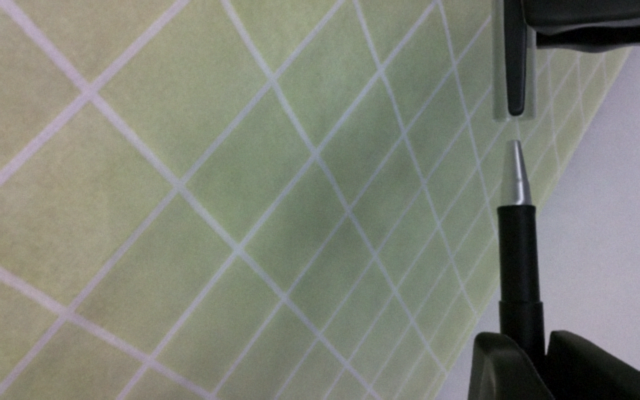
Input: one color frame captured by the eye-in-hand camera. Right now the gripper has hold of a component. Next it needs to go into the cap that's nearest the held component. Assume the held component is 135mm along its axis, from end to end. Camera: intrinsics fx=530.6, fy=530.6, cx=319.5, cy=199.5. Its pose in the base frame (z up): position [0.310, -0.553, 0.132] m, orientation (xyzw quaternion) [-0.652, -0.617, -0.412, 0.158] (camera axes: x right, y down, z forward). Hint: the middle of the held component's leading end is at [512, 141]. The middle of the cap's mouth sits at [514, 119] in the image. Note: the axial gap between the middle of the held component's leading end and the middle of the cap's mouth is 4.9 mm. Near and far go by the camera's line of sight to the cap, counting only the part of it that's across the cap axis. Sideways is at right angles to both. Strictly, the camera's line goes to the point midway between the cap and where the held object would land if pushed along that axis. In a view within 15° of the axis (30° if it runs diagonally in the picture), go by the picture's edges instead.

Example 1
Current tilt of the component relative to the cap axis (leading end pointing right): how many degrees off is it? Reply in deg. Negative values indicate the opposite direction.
-2
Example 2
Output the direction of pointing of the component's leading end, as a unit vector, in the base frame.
[-0.89, 0.27, -0.38]
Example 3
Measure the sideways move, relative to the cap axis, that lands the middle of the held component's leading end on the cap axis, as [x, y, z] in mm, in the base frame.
[-0.1, 0.0, 0.4]
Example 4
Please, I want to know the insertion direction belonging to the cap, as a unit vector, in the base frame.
[-0.94, 0.15, -0.30]
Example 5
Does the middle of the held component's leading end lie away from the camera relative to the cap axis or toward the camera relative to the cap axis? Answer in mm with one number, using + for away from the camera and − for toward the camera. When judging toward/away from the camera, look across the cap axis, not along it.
0.2
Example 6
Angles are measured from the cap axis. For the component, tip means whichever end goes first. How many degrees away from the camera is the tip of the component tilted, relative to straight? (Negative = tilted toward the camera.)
9°
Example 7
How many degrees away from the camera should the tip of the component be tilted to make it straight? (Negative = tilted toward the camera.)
-9°
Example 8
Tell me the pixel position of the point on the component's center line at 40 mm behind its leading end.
[521, 316]
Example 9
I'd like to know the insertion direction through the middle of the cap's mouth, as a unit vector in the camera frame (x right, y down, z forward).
[-0.02, -1.00, -0.03]
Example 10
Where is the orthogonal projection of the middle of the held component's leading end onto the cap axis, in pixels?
[514, 141]
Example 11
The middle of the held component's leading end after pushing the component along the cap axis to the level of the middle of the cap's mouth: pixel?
[512, 119]
